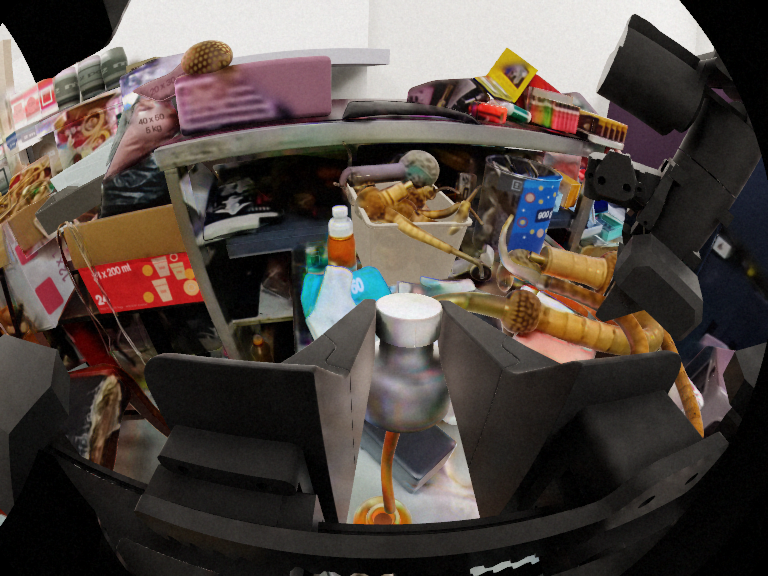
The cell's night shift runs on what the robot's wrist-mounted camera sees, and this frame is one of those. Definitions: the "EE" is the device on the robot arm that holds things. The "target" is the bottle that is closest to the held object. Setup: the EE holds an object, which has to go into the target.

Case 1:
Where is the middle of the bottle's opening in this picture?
[383, 517]
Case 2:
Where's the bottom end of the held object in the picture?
[389, 509]
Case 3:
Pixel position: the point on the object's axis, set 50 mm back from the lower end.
[394, 458]
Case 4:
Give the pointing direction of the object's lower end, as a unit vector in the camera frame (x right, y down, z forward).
[-0.03, 0.94, 0.35]
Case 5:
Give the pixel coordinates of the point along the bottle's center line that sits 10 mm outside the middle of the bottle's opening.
[384, 514]
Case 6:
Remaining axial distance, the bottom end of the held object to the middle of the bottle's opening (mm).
Unclear from nearly end-on: roughly 18 to 41 mm. A look from the side would help.
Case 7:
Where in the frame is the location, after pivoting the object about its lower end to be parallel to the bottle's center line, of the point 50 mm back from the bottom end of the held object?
[395, 486]
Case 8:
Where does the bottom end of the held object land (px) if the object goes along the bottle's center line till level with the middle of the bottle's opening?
[388, 517]
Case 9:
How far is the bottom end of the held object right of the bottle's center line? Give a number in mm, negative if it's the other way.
3
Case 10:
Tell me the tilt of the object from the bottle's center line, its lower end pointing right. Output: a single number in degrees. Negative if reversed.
0
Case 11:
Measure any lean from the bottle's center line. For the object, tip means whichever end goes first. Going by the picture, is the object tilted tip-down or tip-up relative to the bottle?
tip-down
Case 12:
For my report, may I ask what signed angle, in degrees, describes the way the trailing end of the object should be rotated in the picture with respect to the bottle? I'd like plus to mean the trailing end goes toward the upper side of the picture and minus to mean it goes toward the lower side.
-17°
